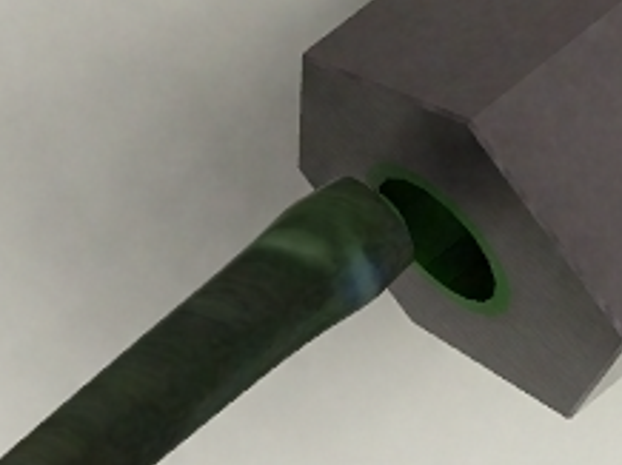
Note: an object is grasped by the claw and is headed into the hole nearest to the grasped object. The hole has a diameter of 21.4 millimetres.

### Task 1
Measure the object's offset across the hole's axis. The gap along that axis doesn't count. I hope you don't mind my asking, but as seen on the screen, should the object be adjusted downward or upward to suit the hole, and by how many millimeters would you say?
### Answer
Downward, 7 mm

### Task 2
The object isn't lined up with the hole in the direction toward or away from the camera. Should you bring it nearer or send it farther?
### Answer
Farther

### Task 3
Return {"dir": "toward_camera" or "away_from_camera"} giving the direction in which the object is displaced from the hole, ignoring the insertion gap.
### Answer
{"dir": "toward_camera"}

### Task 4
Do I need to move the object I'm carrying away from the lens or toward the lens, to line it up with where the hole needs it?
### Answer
I need to move it away from the lens.
